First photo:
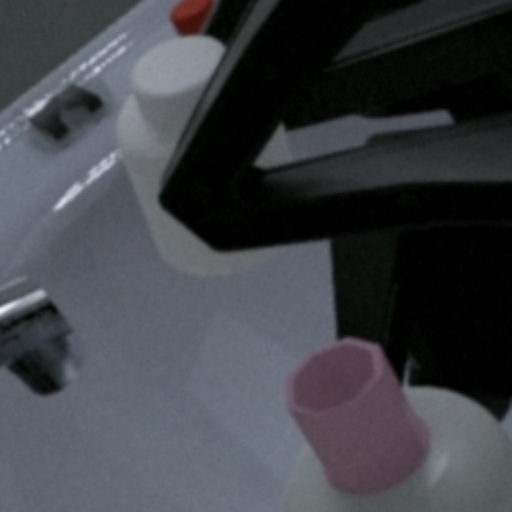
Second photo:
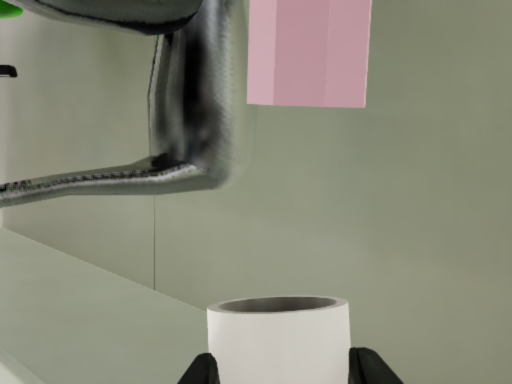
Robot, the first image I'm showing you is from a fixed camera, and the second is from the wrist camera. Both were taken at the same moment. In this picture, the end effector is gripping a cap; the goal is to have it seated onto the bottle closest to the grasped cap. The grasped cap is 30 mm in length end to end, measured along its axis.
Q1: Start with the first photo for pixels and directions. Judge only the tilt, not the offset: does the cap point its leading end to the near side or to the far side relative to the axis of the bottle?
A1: far side
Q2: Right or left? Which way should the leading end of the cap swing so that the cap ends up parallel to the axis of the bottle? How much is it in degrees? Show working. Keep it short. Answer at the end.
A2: Leading end at [229, 222]
20 mm back along its center line: [195, 119]
If it were straight, that would be at [169, 119]
The difference has a component of 22.9 px right
At about 6.97 px/mm, that's 22.9 / 6.97 = 3.3 mm
Its tail end leans asin(3.3 / 20) = 9° that way, so its leading end points left
Answer: 9° right
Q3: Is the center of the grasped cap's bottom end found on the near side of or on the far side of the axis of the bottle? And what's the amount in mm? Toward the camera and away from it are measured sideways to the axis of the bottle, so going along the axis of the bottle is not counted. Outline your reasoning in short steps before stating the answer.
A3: The first photo: leading end at [229, 222], bottle at [333, 376]
The second photo: leading end at [277, 303], bottle at [307, 105]
Let g be the gap along the axis, d the offset away from the first photo's camera, and s the offset to the right in the first photo
s ≈ -2.0 mm
In the first photo it looks 28.8 mm out along the axis: 0.78 g + 0.63 d = 28.8
In the second photo it looks -3.7 mm across the axis (right is positive): -0.92 d - 0.39 s = -3.7
Solving: g = 33.0 mm, d = 4.9 mm
Answer: 4.9 mm to the far side
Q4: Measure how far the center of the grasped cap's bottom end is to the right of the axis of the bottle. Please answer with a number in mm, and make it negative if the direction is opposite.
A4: -2.0
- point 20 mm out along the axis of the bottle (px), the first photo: [284, 291]
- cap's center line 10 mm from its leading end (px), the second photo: [280, 364]
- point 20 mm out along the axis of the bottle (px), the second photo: [302, 233]
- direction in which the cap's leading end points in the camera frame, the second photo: [-0.05, -1.00, 0.07]
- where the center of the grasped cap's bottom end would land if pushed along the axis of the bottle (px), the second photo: [284, 104]
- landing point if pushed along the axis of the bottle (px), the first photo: [314, 367]
